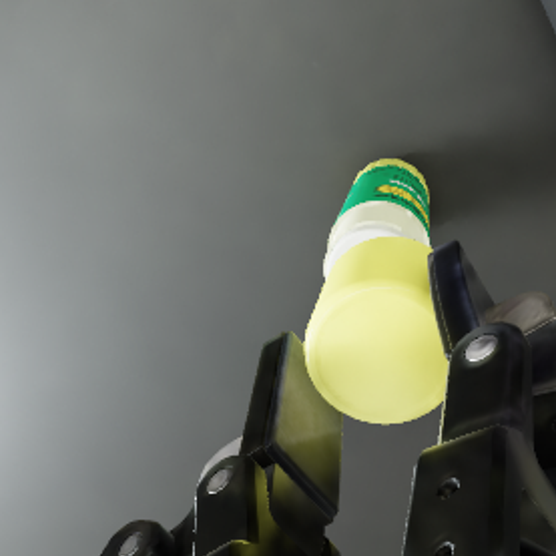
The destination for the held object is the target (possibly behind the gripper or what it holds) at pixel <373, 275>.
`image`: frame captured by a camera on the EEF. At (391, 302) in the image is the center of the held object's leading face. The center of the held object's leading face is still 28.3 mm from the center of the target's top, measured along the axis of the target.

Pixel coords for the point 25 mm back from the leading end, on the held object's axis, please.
(383, 348)
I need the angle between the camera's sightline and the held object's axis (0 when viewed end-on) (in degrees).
21 deg
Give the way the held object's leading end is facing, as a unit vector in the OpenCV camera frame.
[0.05, -0.38, 0.92]
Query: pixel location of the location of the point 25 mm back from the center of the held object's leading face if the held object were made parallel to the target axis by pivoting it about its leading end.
(387, 342)
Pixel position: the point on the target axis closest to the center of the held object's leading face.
(366, 311)
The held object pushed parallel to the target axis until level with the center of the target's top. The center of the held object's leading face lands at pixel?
(395, 267)
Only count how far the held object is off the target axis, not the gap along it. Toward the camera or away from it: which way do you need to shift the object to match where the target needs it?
Away
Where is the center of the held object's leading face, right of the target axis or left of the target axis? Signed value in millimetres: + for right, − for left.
5.2
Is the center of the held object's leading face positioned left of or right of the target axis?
right
